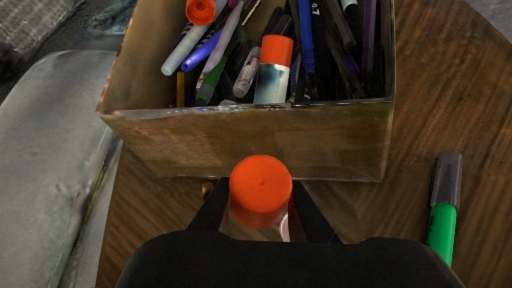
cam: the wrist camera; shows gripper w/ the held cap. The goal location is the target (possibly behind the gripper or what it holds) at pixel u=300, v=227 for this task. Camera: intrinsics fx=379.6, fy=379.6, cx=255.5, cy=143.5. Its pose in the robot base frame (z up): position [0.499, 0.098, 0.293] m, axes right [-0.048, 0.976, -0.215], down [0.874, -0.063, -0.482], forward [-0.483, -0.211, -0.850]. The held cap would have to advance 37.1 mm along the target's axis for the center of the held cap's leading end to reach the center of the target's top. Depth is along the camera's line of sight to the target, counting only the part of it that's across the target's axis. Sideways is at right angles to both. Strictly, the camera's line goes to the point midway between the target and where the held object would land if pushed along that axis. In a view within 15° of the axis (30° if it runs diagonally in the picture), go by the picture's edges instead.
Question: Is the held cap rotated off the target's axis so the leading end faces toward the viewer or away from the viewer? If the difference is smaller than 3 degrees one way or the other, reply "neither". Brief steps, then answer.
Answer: Leading end at (258, 200)
20 mm back along its center line: (260, 184)
If it were straight, that would be at (247, 183)
The difference has a component of 6.2 px toward the viewer
At about 2.21 px/mm, that's 6.2 / 2.21 = 2.8 mm
Its tail end leans asin(2.8 / 20) = 8° that way, so its leading end points away from the viewer
Final answer: away
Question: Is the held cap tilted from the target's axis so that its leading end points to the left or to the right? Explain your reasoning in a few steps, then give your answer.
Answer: Leading end at (258, 200)
20 mm back along its center line: (260, 184)
If it were straight, that would be at (247, 183)
The difference has a component of 10.9 px to the right
At about 2.46 px/mm, that's 10.9 / 2.46 = 4.4 mm
Its tail end leans asin(4.4 / 20) = 13° that way, so its leading end points to the left
Final answer: left
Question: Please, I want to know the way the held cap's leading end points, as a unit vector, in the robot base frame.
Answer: [-0.03, -0.26, -0.97]
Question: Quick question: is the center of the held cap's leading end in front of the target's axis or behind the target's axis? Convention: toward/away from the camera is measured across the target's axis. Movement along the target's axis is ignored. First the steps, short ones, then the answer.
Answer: Leading end at (258, 200), target at (300, 227)
Gap along the axis ≈ 37.1 mm
Pushed straight on, it lands at (272, 225)
Its miss has a component of 14.8 px away from the viewer
Scale that way ≈ 1.83 px/mm
Offset = 14.8 / 1.83 = 8.1 mm
Final answer: behind
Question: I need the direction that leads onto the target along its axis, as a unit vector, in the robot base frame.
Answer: [0.00, 0.00, -1.00]
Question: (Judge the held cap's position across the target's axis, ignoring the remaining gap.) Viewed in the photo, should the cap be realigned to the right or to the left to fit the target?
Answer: Right
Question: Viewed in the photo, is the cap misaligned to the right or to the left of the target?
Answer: Left
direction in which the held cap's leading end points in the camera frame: [-0.05, 0.46, 0.89]
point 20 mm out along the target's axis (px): (296, 215)
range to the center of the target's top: 20.6 cm
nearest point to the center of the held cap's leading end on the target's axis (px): (291, 203)
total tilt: 15 degrees
